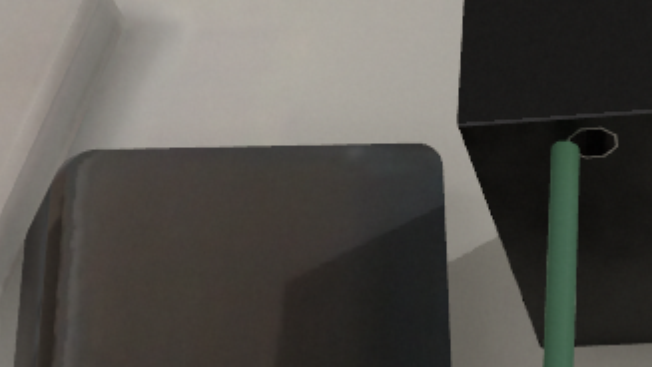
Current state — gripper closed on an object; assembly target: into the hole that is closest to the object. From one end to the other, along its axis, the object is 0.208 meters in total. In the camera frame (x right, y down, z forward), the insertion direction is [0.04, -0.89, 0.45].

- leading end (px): (565, 149)
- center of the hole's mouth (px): (593, 143)
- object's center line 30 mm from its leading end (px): (560, 312)
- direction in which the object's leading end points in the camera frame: [0.05, -0.87, 0.49]
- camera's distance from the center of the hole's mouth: 24.8 cm
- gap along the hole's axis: 2.4 mm
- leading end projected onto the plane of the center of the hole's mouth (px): (566, 136)
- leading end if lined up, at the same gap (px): (593, 155)
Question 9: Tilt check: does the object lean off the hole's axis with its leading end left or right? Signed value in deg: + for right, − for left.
1
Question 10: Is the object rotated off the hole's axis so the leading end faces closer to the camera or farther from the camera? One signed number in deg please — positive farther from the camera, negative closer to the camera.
3
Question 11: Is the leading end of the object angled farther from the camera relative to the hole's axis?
yes
